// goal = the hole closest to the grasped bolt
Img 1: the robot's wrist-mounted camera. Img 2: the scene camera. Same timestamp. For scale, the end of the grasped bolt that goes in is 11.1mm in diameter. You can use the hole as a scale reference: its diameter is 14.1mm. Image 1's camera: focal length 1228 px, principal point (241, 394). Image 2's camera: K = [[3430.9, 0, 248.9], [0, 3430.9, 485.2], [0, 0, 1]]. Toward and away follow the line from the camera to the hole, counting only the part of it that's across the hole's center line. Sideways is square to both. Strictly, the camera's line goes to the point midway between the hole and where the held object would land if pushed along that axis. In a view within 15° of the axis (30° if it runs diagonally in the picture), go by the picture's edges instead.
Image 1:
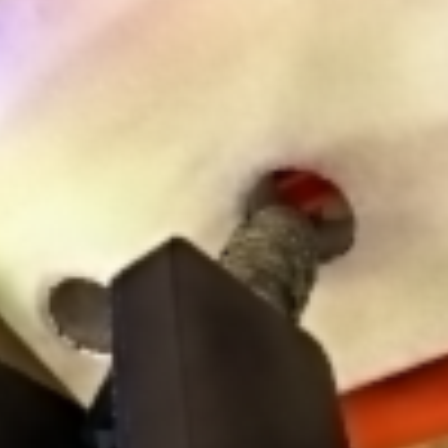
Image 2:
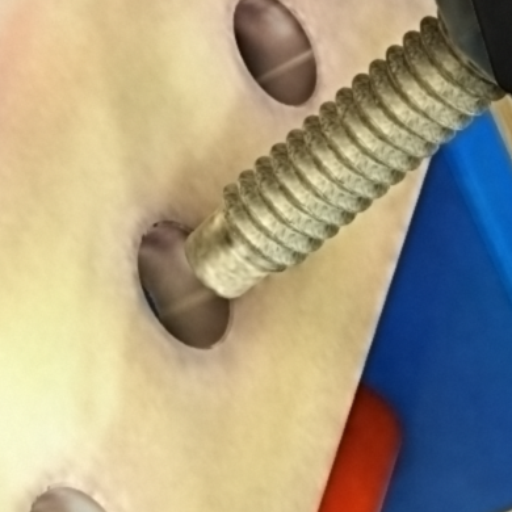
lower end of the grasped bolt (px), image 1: (284, 234)
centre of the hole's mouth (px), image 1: (299, 217)
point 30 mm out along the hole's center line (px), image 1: (217, 370)
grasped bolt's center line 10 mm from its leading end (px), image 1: (269, 266)
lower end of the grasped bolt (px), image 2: (209, 269)
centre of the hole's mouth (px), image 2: (186, 284)
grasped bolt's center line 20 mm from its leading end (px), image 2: (341, 159)
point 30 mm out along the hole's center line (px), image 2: (394, 181)
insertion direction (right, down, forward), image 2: [-0.72, 0.32, 0.62]
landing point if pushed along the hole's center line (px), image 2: (181, 283)
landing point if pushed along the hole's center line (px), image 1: (294, 215)

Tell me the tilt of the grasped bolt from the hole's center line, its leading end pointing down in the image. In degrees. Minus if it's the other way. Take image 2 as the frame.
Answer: 12

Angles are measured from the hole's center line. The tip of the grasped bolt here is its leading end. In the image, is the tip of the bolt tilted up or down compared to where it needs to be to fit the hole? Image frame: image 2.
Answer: down

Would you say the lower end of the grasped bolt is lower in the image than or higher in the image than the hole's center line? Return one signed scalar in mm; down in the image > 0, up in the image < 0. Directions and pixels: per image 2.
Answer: -0.4

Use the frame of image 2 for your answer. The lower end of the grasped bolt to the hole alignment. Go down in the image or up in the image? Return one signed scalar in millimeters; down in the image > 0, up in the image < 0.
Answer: 0.4

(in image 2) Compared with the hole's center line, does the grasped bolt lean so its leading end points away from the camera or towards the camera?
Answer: towards

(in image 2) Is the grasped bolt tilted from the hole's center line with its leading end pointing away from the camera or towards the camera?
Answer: towards

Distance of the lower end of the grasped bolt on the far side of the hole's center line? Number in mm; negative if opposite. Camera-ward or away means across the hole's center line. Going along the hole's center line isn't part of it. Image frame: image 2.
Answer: -0.6
